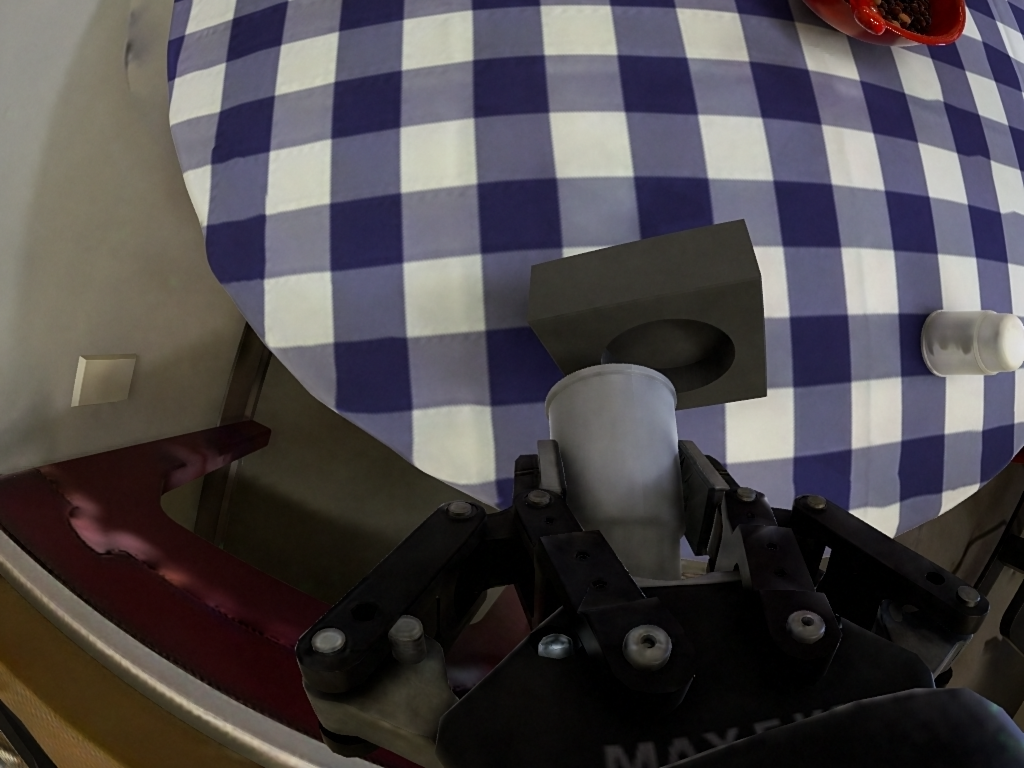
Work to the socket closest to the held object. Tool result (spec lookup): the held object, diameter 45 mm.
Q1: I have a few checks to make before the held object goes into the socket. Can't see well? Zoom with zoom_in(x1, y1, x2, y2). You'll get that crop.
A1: zoom_in(470, 260, 840, 630)
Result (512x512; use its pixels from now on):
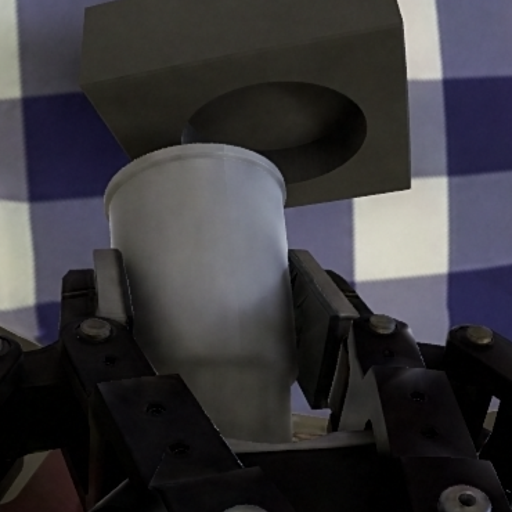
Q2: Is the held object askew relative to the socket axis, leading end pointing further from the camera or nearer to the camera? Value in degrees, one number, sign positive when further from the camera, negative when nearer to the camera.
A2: 4
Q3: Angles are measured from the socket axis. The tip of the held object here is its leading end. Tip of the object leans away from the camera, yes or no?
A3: Yes
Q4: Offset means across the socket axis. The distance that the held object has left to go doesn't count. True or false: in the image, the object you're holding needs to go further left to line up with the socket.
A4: False
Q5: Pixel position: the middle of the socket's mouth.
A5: (275, 139)
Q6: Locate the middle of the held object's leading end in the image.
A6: (194, 198)
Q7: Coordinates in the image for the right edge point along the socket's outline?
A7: (366, 134)
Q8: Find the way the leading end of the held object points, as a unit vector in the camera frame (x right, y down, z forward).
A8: [0.03, -0.82, 0.58]
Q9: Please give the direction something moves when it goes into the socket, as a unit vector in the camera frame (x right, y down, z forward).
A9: [0.08, -0.86, 0.51]
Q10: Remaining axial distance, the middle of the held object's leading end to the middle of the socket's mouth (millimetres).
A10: 16.1 mm
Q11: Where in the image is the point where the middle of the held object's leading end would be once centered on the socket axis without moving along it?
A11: (279, 194)
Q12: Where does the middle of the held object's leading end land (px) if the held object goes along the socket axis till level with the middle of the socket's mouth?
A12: (193, 143)
